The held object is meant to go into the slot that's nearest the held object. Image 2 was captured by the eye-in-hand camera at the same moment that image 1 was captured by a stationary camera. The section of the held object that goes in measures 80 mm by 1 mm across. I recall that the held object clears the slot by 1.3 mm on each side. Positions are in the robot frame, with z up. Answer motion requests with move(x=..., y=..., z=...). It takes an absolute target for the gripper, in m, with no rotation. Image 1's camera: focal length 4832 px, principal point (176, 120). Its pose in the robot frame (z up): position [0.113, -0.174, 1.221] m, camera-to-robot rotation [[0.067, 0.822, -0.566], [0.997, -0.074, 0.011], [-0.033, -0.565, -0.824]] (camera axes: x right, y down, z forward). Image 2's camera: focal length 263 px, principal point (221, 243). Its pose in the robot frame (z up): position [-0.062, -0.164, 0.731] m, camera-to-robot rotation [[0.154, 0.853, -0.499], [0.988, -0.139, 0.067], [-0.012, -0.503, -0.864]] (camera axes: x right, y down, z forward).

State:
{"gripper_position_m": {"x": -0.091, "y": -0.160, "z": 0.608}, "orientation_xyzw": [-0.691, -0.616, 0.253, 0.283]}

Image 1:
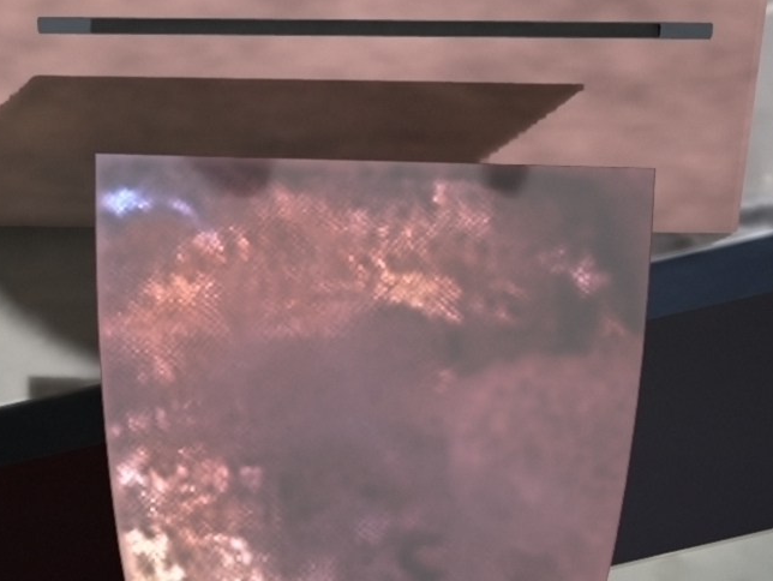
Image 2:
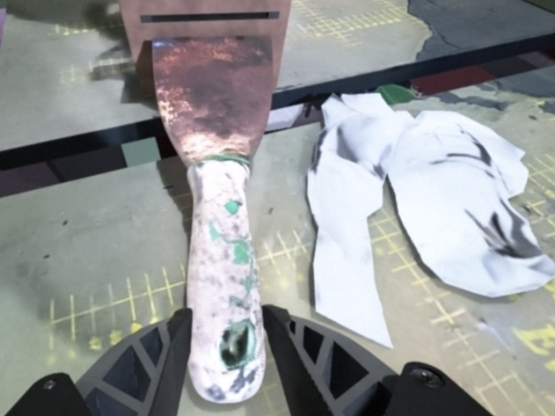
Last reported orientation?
[-0.691, -0.616, 0.253, 0.283]
